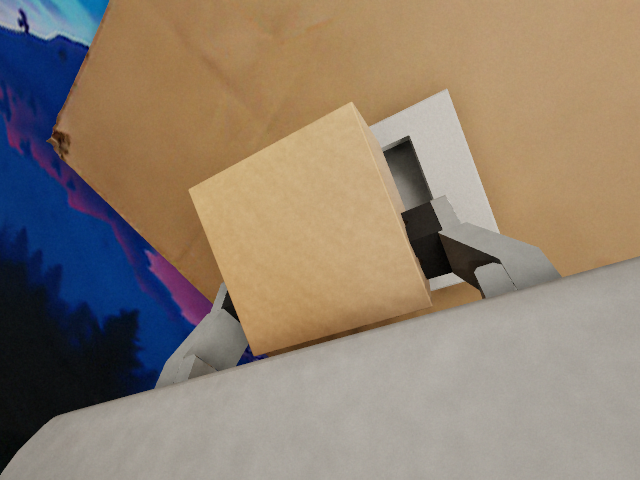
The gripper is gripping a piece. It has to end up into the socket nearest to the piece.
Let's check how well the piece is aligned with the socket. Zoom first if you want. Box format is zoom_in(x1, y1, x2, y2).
zoom_in(80, 0, 460, 380)
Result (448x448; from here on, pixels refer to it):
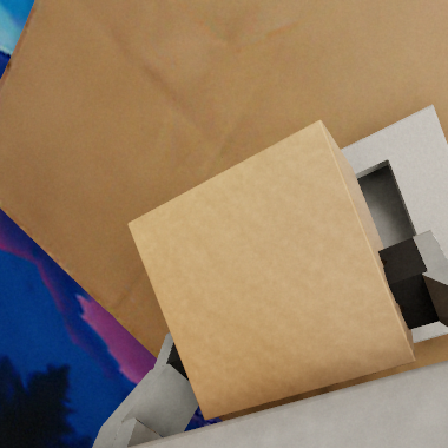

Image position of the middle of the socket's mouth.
(345, 256)

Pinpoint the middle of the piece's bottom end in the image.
(310, 267)

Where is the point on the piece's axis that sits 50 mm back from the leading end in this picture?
(269, 281)

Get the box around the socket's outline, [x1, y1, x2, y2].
[258, 158, 440, 339]

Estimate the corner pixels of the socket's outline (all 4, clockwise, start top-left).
(258, 219), (388, 158), (440, 297), (308, 339)

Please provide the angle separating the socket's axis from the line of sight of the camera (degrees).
9.7 degrees

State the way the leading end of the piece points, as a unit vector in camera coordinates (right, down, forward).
[0.30, -0.12, 0.95]

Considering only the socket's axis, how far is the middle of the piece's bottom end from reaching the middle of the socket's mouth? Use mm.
Unclear when looking along the axis: about 2 to 19 mm. A side view would settle it.

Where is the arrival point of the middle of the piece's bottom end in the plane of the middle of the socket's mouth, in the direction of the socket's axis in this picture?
(316, 262)

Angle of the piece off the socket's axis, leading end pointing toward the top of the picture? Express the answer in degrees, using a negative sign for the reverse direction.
-5.0

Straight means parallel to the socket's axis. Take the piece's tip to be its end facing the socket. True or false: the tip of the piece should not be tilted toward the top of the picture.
False

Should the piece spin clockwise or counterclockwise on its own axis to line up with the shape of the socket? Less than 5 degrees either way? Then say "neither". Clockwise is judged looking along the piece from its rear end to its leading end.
neither

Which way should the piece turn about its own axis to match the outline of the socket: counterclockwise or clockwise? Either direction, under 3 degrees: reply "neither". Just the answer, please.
neither

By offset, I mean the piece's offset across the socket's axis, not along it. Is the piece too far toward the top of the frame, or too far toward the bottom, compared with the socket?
Too far toward the bottom

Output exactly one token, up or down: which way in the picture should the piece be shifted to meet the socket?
up

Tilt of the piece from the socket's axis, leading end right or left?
Right

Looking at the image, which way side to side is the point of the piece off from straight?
Right
